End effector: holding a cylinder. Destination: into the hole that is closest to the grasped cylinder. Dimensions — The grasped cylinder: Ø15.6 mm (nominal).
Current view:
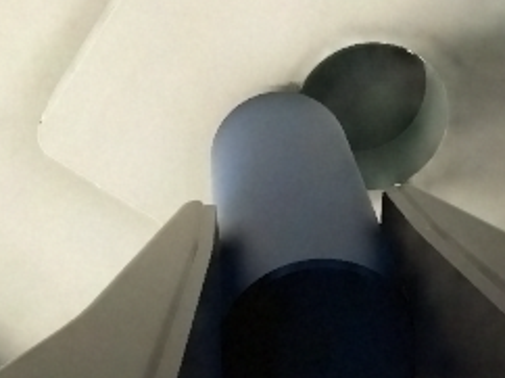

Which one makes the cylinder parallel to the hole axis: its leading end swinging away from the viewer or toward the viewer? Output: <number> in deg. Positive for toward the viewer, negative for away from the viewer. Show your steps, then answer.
If it were straight, the cylinder would be seen about 19° from end-on
It's seen about 18° from end-on
Its rear end leans 19 - 18 = 1° toward the viewer, so its leading end points away from the viewer
Final answer: 1
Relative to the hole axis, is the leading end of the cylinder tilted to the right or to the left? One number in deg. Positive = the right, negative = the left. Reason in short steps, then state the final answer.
Leading end at (279, 157)
30 mm back along its center line: (300, 259)
If it were straight, that would be at (298, 265)
The difference has a component of 3.9 px to the right
At about 11.09 px/mm, that's 3.9 / 11.09 = 0.4 mm
Its rear end leans asin(0.4 / 30) = 1° that way, so its leading end points to the left
Final answer: -1
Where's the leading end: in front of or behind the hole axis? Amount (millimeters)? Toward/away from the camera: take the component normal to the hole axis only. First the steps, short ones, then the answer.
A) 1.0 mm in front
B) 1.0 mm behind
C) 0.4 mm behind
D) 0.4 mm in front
Leading end at (279, 157), hole at (370, 118)
Gap along the axis ≈ 1.0 mm
Pushed straight in, it lands at (278, 154)
Its miss has a component of 8.2 px away from the viewer
Scale that way ≈ 8.37 px/mm
Offset = 8.2 / 8.37 = 1.0 mm
Final answer: B
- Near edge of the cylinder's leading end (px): (259, 93)
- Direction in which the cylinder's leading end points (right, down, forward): [-0.04, -0.36, 0.93]
